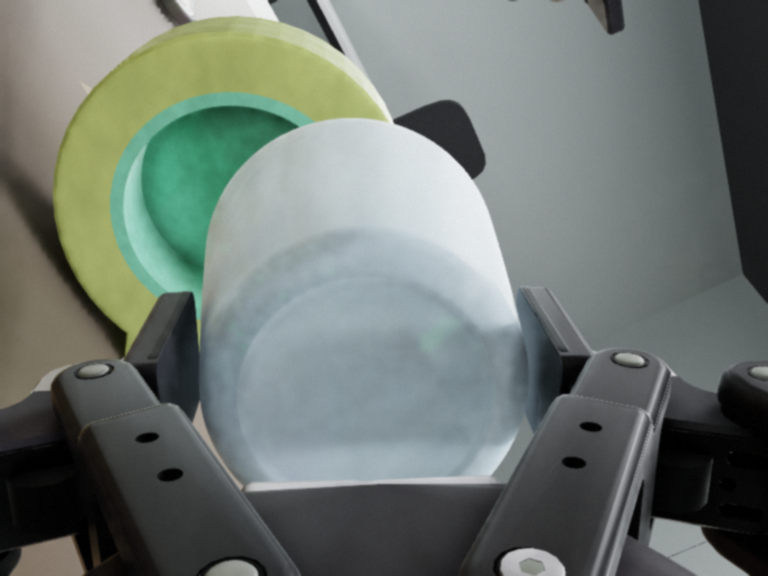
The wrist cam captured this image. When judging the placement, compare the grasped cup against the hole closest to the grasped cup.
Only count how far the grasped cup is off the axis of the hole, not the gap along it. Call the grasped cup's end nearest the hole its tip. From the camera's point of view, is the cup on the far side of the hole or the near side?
The near side

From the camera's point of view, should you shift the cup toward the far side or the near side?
The far side

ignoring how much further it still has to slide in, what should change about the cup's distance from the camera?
make it farther

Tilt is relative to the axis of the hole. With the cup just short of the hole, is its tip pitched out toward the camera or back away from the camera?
Back away from the camera

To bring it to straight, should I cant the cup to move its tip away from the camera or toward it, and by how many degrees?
Tip toward the camera, 7°

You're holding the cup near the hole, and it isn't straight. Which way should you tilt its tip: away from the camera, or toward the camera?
toward

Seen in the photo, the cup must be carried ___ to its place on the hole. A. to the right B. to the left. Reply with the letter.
B

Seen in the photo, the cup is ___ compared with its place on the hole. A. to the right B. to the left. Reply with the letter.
A
